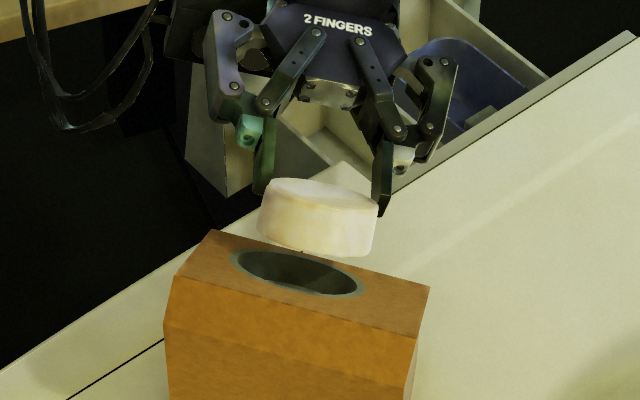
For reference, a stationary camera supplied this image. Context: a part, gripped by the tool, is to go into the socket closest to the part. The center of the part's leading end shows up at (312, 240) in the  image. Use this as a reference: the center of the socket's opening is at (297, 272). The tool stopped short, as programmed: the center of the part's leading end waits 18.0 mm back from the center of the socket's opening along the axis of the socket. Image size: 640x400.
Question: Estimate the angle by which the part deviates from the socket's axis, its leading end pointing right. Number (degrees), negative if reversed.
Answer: 1.2

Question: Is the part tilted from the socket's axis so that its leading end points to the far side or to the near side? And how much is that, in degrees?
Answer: Near side, 1.5 degrees

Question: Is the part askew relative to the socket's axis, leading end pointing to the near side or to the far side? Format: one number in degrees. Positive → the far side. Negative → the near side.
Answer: -1.5
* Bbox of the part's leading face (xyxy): [255, 223, 369, 259]
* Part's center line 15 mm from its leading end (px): (318, 213)
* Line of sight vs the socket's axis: 74.8 degrees
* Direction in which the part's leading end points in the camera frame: [-0.21, 0.96, 0.20]
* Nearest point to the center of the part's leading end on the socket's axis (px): (305, 240)
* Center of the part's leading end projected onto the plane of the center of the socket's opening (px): (304, 273)
